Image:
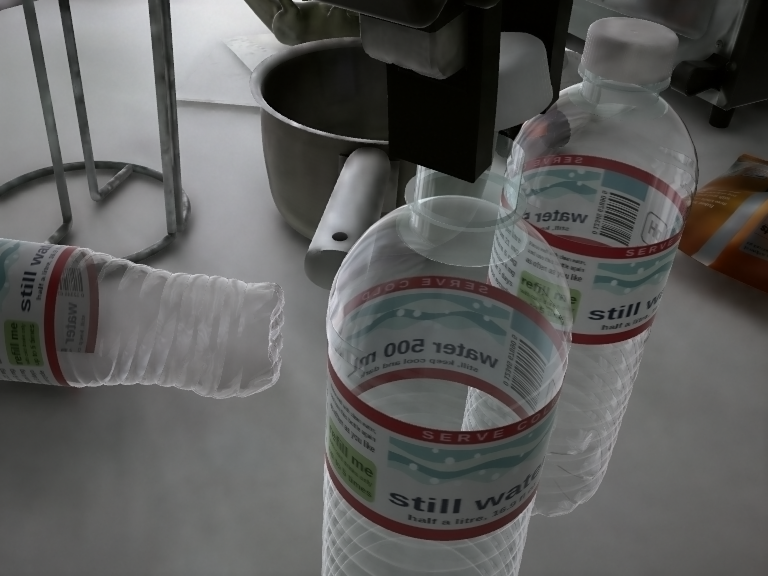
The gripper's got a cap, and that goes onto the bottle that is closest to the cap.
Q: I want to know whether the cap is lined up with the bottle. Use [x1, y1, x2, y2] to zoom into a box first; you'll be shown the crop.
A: [330, 10, 590, 270]
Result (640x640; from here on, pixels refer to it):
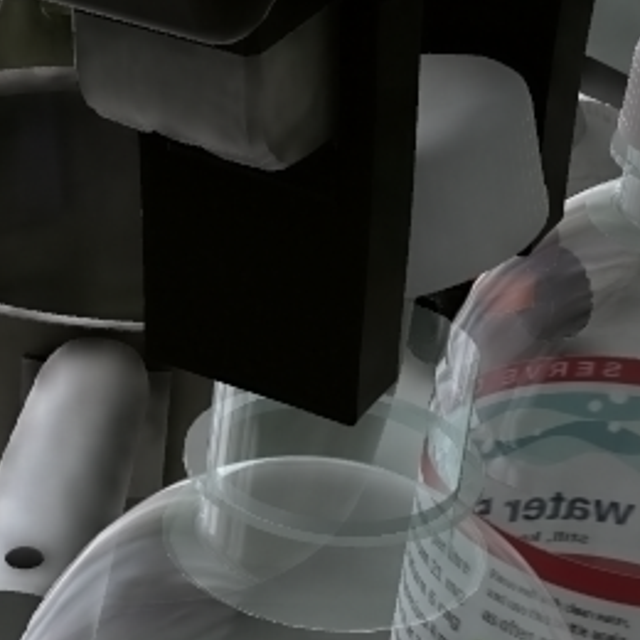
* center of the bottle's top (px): [335, 453]
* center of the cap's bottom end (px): [389, 232]
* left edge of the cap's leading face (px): [235, 256]
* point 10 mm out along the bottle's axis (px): [347, 358]
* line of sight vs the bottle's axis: 60.7°
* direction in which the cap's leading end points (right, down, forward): [0.23, 0.80, 0.56]
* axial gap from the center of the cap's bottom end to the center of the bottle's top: 23 mm
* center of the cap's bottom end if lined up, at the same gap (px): [365, 229]
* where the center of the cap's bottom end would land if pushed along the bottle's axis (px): [357, 457]
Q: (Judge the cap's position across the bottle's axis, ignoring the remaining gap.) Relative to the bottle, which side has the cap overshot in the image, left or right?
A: Right
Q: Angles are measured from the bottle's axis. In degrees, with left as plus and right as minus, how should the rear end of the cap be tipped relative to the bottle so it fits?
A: -16.6°
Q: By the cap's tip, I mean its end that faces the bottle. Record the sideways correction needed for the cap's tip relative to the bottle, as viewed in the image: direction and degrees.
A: Left, 16.6°
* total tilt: 16.6°
